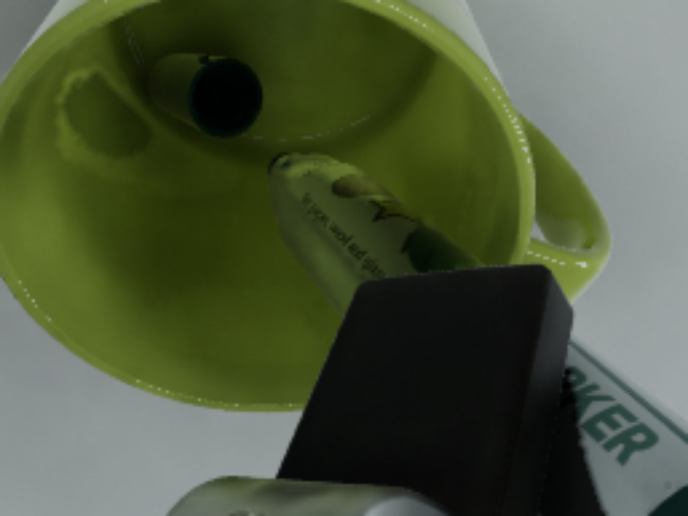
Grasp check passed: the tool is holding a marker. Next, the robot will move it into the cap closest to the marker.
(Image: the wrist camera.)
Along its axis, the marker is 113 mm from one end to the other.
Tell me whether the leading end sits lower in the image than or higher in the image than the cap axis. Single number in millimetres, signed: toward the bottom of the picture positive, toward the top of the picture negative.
8.9
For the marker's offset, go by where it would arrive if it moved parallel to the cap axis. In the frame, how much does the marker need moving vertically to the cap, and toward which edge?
8.9 mm, toward the top edge
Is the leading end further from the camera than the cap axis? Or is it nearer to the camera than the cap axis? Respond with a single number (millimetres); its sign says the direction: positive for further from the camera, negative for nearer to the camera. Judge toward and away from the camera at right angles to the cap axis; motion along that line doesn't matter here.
-2.3
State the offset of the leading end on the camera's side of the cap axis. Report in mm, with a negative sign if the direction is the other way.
2.3
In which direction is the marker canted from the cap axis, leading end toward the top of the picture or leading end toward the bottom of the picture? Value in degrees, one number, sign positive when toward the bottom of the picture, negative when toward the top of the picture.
-10
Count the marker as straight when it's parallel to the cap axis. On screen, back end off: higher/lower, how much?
Lower, 10°
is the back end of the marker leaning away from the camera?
no
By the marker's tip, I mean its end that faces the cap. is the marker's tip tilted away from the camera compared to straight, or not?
yes
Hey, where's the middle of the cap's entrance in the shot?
[226, 98]
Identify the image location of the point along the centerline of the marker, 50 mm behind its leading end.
[400, 285]
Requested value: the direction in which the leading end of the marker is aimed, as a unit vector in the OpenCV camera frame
[-0.42, -0.34, 0.84]
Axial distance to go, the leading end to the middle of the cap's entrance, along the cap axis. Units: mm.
35.7 mm
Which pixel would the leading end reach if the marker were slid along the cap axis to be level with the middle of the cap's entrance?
[203, 133]
